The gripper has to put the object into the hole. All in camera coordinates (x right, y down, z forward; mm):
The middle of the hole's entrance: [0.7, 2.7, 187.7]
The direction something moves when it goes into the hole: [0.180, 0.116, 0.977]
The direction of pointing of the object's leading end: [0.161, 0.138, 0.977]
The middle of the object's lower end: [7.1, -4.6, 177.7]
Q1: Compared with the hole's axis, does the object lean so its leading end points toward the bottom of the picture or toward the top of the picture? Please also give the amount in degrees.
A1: Down, 1°
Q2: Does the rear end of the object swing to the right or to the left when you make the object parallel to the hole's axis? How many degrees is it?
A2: Left, 1°
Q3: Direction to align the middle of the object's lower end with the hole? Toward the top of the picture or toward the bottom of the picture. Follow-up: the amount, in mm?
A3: Down, 6.1 mm
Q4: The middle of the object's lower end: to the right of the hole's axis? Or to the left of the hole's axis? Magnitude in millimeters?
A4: Right, 8.2 mm
